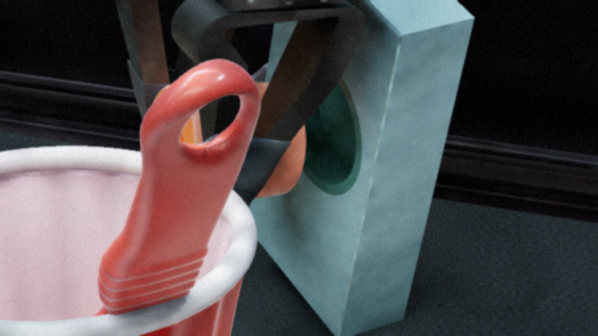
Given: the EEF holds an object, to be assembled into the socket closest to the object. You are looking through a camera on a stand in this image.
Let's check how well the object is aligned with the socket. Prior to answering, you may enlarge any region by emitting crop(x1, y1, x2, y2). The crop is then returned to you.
crop(140, 0, 410, 270)
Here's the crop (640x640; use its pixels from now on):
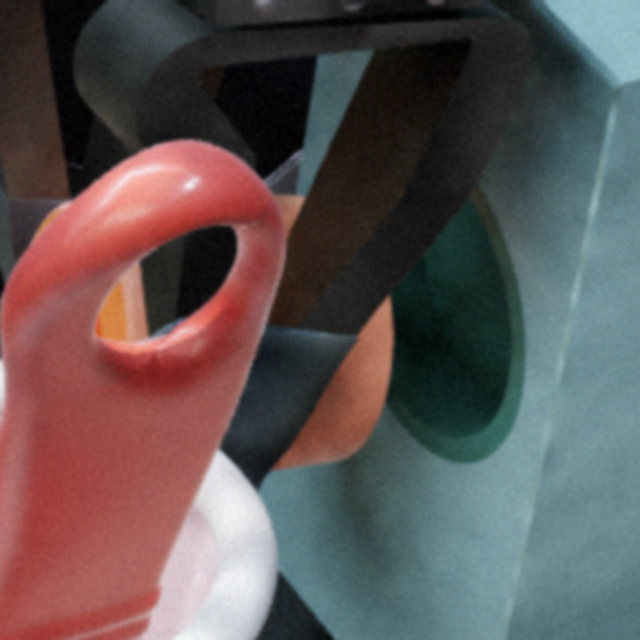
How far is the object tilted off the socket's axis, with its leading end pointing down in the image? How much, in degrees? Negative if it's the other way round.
12
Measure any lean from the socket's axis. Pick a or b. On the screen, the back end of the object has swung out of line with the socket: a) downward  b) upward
b
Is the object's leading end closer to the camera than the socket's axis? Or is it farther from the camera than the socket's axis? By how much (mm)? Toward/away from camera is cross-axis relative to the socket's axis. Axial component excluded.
Farther, 6.3 mm
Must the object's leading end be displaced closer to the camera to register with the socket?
Yes
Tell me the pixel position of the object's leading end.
[332, 330]
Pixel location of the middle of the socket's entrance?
[428, 293]
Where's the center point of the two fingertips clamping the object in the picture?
[147, 455]
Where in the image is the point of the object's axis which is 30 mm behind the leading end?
[136, 335]
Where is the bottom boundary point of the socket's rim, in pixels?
[466, 438]
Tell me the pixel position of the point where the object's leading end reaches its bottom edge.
[342, 461]
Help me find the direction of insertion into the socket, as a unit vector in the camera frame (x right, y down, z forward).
[0.85, -0.23, 0.47]
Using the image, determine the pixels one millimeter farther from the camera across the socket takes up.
3.5
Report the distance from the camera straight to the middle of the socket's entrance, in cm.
66.1 cm
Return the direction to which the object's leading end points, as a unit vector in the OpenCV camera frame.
[0.88, -0.03, 0.48]
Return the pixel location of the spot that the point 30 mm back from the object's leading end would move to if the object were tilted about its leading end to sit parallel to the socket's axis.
[142, 380]
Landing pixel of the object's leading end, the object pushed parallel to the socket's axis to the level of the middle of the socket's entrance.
[410, 310]
